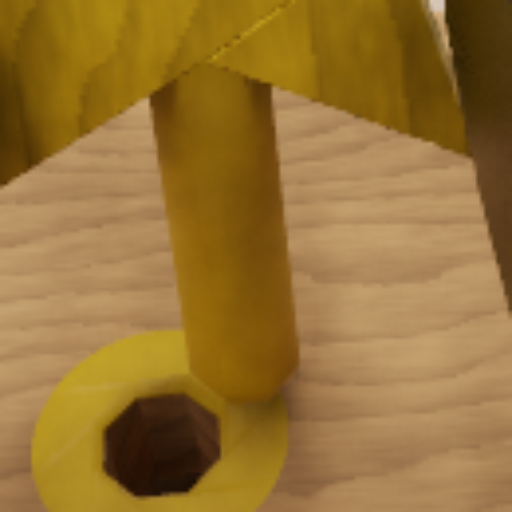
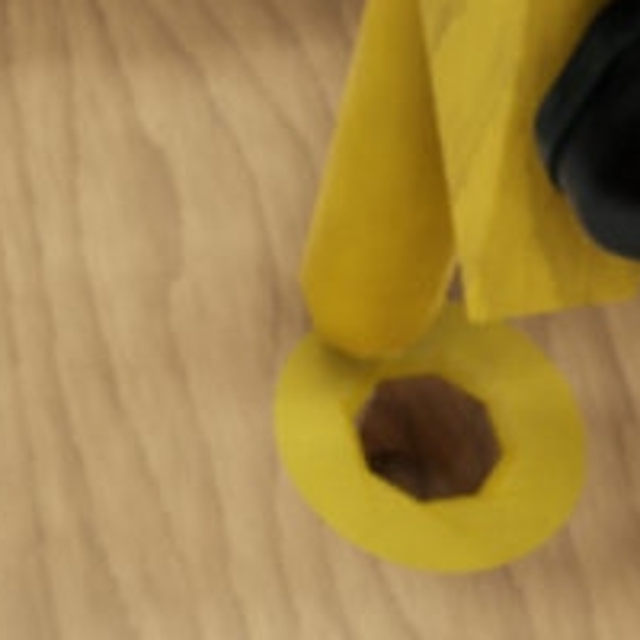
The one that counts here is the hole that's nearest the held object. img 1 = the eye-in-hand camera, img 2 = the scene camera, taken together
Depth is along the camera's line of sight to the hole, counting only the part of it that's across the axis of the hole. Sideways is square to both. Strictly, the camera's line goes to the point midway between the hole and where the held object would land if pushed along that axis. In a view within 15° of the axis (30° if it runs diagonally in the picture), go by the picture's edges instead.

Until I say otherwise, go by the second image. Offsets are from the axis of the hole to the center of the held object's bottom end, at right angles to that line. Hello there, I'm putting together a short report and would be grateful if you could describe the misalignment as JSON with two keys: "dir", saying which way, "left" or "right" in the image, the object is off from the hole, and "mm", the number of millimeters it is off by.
{"dir": "left", "mm": 8.2}

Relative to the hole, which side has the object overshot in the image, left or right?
Left

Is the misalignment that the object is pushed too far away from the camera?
Yes

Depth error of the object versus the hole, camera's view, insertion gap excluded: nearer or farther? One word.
farther

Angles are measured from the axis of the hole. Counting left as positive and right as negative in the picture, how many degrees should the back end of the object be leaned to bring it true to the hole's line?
-3.2°

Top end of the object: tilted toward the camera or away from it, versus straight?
Away

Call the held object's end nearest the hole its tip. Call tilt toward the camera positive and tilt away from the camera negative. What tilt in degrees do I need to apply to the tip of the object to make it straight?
-2.3°

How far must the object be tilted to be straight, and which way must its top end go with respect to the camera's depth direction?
2.3 degrees, top end toward the camera
